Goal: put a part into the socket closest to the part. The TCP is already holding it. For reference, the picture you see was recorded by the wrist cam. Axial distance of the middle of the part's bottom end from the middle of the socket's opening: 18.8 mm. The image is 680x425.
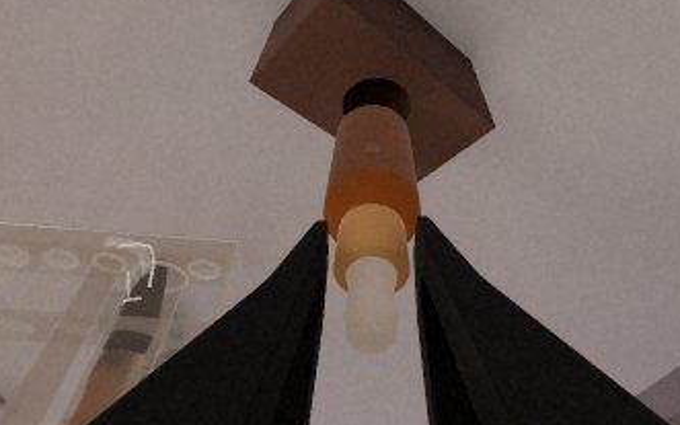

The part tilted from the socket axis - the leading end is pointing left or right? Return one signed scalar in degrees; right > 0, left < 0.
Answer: +0.1

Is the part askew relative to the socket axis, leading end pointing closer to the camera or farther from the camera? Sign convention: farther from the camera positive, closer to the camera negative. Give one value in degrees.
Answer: +13.1

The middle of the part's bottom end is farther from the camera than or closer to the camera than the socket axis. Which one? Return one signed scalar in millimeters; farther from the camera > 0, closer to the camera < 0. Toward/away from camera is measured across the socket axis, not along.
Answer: -0.2

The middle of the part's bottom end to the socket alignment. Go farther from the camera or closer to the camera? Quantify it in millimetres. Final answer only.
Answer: Farther, 0.2 mm

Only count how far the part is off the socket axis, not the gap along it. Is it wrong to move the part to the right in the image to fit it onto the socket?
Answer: No
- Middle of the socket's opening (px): (376, 106)
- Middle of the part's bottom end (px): (372, 136)
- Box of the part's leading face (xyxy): [336, 103, 408, 167]
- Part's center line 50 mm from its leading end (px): (372, 224)
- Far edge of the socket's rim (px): (376, 132)
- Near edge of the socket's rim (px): (376, 78)
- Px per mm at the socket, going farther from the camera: 1.9
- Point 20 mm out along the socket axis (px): (377, 138)
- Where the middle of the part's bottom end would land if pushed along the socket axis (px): (372, 106)
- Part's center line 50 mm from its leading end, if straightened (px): (372, 252)
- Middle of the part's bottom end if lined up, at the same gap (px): (377, 136)
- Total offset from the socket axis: 1.7 mm
